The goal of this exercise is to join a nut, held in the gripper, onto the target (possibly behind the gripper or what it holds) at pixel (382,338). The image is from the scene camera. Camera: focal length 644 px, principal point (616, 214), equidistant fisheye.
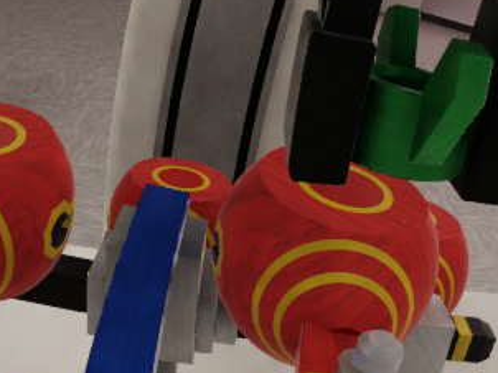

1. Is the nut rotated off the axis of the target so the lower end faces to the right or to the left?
right
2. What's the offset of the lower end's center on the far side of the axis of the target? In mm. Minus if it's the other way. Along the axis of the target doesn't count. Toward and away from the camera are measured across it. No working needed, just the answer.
6.4
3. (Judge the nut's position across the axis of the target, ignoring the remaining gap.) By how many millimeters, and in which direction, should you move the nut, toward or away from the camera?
6.4 mm toward the camera
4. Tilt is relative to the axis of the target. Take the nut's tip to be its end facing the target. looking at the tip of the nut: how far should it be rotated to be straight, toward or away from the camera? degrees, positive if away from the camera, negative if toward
+2°
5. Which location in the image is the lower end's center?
(398, 157)
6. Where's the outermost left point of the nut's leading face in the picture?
(335, 141)
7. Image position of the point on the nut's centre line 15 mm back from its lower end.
(426, 50)
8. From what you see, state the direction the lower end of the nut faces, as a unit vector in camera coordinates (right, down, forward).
[-0.32, 0.90, 0.30]
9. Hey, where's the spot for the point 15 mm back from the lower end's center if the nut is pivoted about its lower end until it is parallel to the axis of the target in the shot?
(432, 52)
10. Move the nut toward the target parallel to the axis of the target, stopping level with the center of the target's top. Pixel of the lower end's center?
(357, 305)
